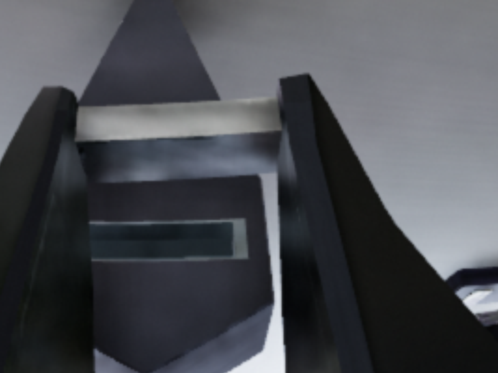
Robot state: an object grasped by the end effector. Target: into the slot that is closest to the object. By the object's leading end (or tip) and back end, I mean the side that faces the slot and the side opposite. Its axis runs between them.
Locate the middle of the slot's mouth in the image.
(145, 241)

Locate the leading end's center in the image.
(186, 162)

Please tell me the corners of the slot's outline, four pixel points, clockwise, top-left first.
(60, 223), (232, 221), (235, 256), (57, 257)

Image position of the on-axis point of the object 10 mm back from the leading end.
(183, 124)

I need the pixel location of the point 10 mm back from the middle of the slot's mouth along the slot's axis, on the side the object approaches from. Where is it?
(140, 215)

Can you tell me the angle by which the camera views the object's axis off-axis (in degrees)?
32.7°

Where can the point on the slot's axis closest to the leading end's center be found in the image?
(133, 179)

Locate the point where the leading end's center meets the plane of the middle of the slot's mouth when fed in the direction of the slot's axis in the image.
(190, 226)

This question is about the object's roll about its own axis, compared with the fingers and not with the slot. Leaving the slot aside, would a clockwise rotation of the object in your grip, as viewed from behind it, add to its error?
No

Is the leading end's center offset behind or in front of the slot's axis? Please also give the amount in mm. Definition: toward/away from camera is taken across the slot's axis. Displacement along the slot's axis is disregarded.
behind, 2.1 mm

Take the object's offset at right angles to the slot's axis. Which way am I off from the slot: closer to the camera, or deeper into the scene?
Deeper into the scene.

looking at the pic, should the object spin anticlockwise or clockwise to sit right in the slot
clockwise

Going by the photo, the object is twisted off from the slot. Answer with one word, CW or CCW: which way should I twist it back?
CW
